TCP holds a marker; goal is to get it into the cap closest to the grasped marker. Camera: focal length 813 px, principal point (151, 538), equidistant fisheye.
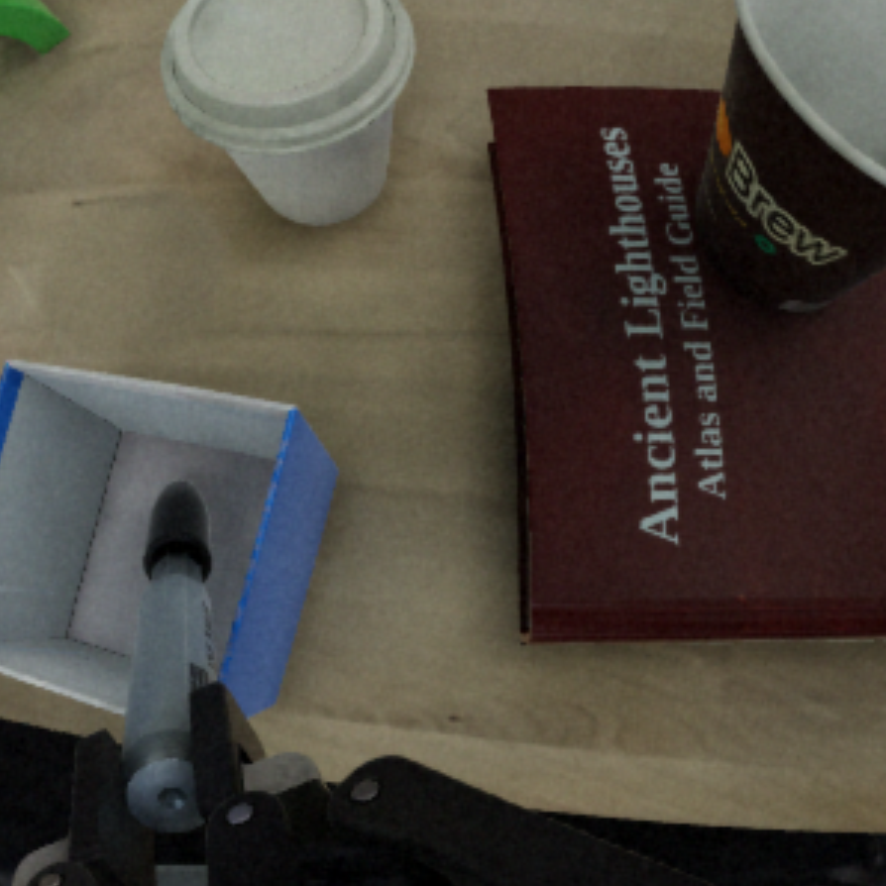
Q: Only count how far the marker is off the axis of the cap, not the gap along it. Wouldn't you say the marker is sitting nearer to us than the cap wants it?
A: No

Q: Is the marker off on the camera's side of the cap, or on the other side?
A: the other side

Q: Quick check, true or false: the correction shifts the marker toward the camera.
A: True

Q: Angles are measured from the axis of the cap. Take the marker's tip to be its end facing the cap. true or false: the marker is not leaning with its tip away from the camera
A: false

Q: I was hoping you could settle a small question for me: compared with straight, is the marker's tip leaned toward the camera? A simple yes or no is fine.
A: No
